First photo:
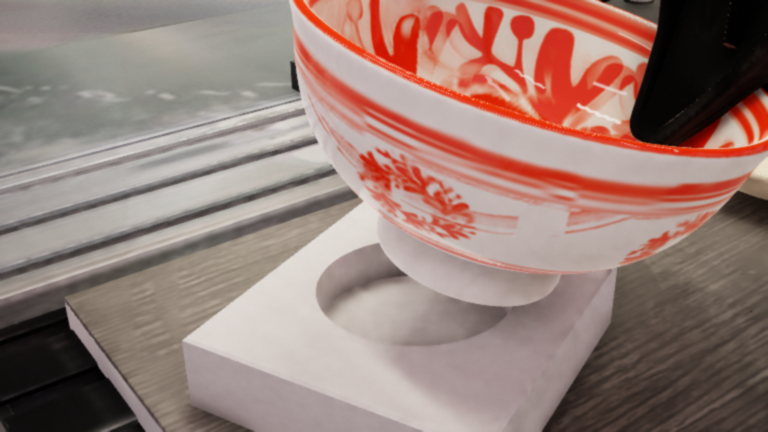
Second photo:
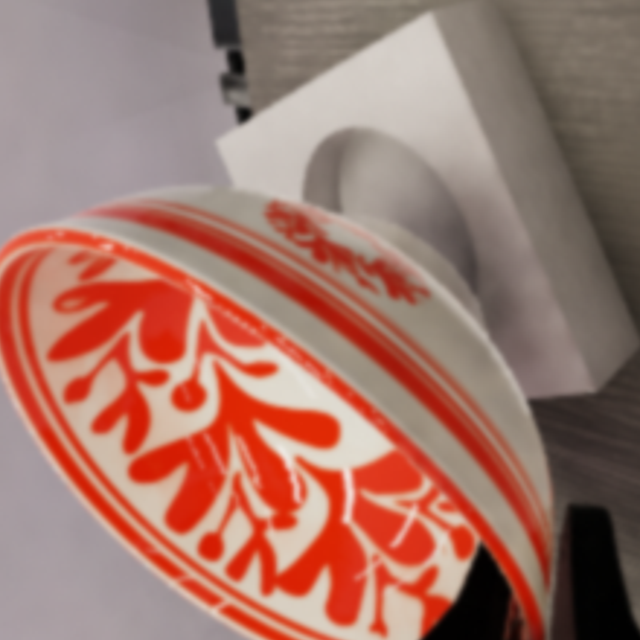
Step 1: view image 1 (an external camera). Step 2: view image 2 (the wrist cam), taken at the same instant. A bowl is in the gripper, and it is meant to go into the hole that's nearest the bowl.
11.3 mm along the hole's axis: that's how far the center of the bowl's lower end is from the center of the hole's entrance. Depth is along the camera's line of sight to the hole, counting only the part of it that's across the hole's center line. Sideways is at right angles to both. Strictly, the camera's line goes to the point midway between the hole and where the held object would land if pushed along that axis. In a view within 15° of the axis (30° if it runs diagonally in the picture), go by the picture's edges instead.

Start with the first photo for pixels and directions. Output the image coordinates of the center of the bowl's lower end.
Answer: (465, 253)
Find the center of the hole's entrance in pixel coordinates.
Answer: (415, 287)
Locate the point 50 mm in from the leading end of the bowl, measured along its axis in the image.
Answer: (524, 76)
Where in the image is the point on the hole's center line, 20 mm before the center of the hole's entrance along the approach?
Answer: (415, 221)
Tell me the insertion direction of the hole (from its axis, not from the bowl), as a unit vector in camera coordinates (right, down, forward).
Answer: [0.01, 0.88, 0.47]
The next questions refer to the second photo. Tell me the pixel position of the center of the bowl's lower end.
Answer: (386, 308)
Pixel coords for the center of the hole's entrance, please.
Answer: (382, 240)
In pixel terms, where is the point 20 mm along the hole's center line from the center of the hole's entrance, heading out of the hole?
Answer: (319, 277)
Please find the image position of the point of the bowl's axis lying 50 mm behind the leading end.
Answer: (253, 476)
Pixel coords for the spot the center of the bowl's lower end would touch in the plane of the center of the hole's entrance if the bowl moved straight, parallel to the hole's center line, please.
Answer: (420, 285)
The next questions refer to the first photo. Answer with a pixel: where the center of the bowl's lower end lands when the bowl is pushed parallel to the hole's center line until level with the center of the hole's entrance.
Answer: (464, 290)
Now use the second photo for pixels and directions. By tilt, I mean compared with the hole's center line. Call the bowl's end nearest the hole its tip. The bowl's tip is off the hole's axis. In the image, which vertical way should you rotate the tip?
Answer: Down
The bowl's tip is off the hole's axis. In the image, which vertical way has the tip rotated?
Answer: Up
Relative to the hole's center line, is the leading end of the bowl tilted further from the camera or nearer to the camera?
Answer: further
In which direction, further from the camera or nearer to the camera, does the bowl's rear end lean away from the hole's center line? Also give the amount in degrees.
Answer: nearer, 4°
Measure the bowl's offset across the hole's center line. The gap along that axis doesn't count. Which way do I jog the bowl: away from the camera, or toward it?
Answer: away
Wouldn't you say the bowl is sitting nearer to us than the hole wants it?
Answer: Yes
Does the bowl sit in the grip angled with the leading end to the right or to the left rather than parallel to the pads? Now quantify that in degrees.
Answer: right, 18°
